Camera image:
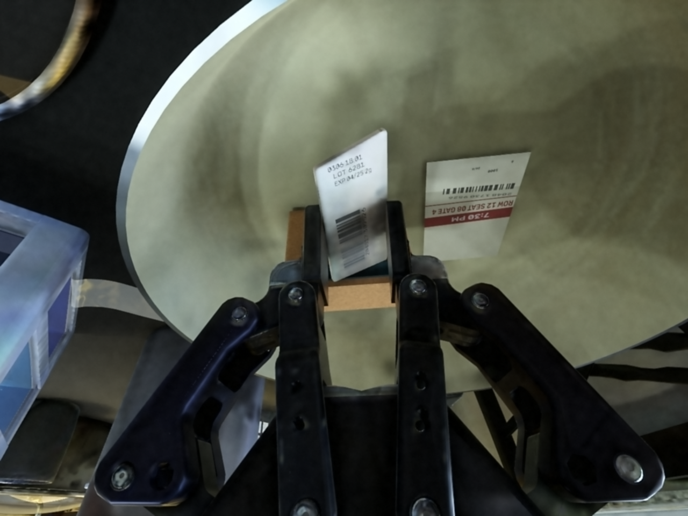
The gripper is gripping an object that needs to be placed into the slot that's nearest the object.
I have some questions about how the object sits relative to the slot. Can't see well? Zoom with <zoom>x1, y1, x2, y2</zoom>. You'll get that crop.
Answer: <zoom>270, 80, 500, 310</zoom>
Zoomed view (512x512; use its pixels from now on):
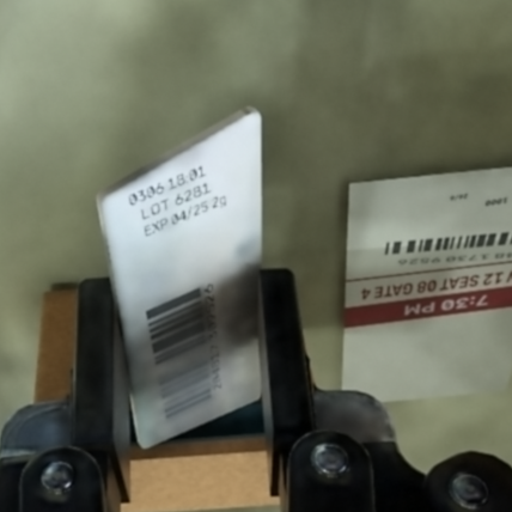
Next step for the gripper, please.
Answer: Twist the object 23.8° clockwise, as seen from its back end. Then guide it straight in.
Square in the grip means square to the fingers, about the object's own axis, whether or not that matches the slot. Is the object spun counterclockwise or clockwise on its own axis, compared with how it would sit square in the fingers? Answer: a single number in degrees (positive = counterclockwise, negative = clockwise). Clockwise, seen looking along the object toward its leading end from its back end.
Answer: 26.2
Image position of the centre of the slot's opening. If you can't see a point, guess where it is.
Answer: [203, 422]
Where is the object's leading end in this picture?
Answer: [200, 421]
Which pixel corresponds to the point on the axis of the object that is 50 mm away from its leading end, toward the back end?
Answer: [191, 245]
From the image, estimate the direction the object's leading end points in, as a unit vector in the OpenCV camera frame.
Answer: [0.07, 0.63, 0.77]
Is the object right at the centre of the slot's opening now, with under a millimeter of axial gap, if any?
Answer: Yes
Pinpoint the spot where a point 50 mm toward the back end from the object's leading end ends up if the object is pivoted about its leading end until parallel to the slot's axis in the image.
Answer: [195, 244]
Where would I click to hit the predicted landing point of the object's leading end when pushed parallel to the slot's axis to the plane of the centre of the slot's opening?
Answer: [201, 423]
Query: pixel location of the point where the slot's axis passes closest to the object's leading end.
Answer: [203, 420]
